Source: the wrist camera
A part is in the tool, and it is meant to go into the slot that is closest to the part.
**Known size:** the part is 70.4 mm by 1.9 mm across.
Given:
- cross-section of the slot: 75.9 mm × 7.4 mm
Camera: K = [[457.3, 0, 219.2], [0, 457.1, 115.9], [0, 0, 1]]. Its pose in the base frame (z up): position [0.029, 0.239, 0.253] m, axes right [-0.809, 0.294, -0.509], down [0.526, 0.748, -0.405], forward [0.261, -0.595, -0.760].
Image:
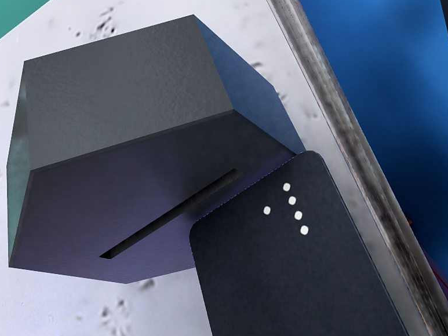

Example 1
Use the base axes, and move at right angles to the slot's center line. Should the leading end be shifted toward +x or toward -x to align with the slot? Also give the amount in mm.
+x, 33.5 mm
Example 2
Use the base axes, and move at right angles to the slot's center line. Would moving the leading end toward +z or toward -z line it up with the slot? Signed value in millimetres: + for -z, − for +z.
-10.0
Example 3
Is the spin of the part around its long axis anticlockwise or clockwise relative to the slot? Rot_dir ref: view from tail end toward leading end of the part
Anticlockwise
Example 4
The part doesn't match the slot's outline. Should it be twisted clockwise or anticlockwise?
clockwise
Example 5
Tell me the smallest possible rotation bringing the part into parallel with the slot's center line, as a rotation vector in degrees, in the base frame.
[0, 0, 2]
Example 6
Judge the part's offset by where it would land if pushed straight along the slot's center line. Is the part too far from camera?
No
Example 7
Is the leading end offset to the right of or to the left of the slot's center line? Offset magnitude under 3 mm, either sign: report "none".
Right
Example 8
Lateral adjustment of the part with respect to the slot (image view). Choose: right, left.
Left
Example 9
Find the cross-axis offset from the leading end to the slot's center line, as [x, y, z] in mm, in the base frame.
[33.5, 0.0, 10.0]
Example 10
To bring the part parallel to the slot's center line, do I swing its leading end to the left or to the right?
Left
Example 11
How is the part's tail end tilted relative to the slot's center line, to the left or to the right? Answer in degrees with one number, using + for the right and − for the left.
-2
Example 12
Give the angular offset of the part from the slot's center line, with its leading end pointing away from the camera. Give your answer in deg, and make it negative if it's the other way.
-1
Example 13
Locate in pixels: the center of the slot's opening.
[167, 217]
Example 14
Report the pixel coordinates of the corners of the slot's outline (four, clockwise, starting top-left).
[98, 257], [234, 167], [244, 173], [110, 259]
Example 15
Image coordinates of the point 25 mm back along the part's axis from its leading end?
[266, 245]
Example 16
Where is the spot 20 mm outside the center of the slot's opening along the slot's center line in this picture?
[179, 261]
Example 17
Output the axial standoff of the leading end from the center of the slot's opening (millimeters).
2.0 mm
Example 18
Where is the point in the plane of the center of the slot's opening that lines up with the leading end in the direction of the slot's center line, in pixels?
[244, 185]
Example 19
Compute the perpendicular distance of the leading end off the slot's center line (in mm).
34.9 mm
